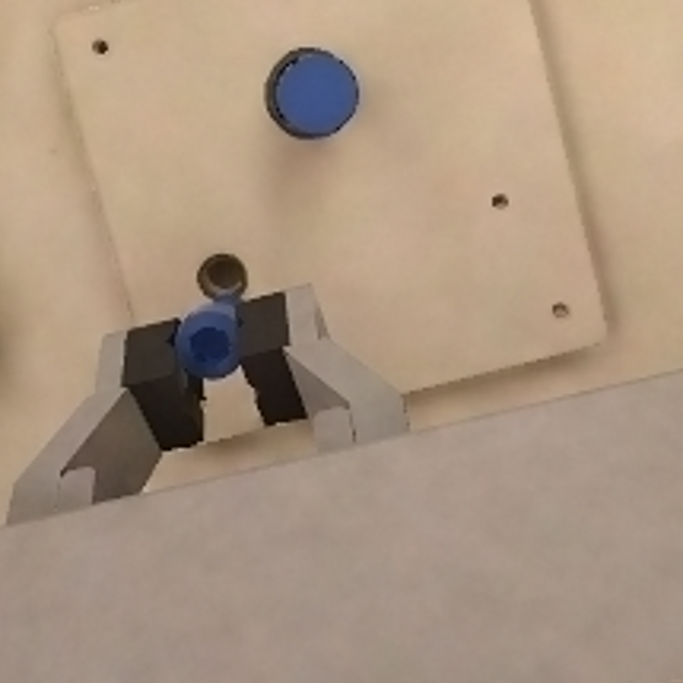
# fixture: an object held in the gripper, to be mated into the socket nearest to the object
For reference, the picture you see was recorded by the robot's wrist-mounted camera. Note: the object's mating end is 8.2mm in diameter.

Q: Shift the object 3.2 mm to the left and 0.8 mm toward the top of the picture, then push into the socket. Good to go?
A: No. Swing the object's rear end 4° to the right, pivoting on its leading end. Then make that move, and guide it straight in.
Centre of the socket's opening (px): [222, 278]
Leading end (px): [229, 312]
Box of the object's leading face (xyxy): [209, 292, 248, 331]
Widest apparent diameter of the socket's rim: 37 px
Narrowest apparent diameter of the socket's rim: 36 px
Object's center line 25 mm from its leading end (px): [211, 341]
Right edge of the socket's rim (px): [241, 278]
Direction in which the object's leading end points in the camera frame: [0.11, -0.08, 0.99]
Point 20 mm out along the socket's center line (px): [217, 296]
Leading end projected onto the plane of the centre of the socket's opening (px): [236, 281]
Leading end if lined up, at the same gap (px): [213, 308]
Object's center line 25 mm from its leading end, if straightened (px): [222, 344]
